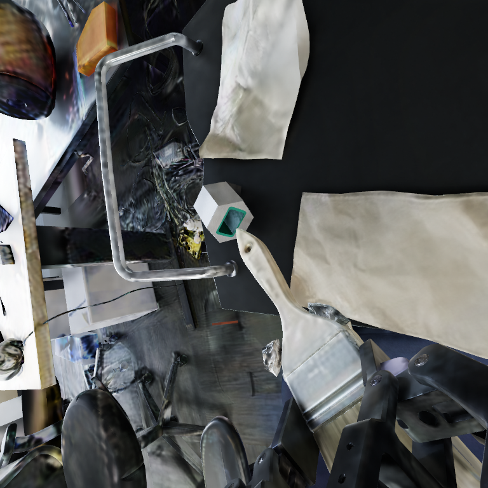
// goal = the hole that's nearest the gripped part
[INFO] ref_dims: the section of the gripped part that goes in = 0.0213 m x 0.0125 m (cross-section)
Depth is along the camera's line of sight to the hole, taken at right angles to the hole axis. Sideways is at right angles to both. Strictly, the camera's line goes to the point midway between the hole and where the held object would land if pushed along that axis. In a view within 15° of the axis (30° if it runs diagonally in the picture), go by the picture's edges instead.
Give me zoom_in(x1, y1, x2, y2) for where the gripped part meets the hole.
zoom_in(180, 190, 300, 310)
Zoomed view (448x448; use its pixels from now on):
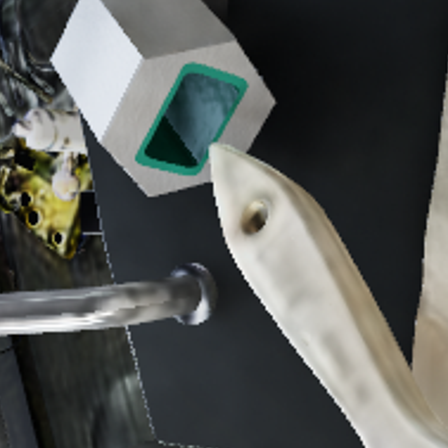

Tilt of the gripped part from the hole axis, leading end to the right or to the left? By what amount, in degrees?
Right, 3.4°

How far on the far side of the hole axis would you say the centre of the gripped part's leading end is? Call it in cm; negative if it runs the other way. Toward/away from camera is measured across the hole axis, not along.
+0.4

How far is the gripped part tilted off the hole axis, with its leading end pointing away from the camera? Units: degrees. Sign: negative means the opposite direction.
-0.7

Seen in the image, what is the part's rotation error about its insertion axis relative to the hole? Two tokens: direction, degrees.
clockwise 9.6

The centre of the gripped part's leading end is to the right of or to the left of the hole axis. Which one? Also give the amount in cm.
Right, 0.3 cm
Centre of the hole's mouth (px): (191, 121)
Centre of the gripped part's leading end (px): (226, 151)
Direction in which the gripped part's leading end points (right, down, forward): [-0.38, -0.61, 0.69]
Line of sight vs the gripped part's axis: 43.2°
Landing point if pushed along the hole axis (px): (207, 126)
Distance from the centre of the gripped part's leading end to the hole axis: 0.5 cm
